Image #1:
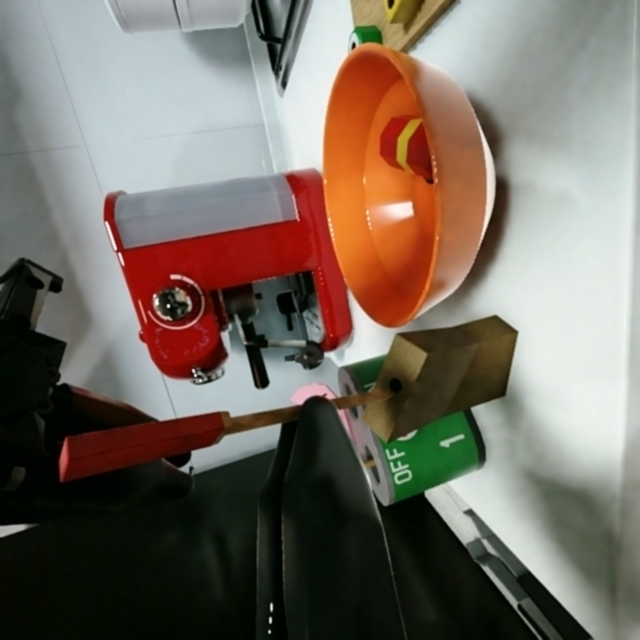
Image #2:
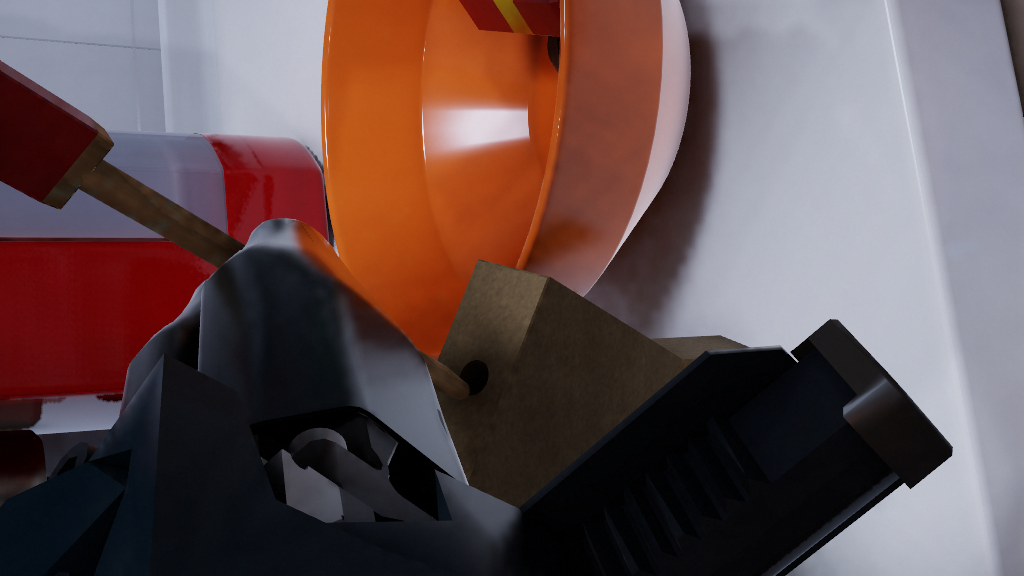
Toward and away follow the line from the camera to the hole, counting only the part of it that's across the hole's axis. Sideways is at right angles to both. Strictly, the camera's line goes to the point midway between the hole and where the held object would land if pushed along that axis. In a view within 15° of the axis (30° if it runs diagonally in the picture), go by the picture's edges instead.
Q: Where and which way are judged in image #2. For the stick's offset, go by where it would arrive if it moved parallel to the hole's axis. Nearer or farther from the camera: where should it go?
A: farther
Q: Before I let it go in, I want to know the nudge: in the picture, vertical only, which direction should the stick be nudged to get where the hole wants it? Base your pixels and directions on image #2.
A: Up
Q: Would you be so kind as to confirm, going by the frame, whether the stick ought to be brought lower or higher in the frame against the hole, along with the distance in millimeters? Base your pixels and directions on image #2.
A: Higher, 3.4 mm
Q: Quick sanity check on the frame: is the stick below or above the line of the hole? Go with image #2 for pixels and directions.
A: Below
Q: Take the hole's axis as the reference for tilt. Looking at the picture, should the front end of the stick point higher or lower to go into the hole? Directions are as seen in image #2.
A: higher
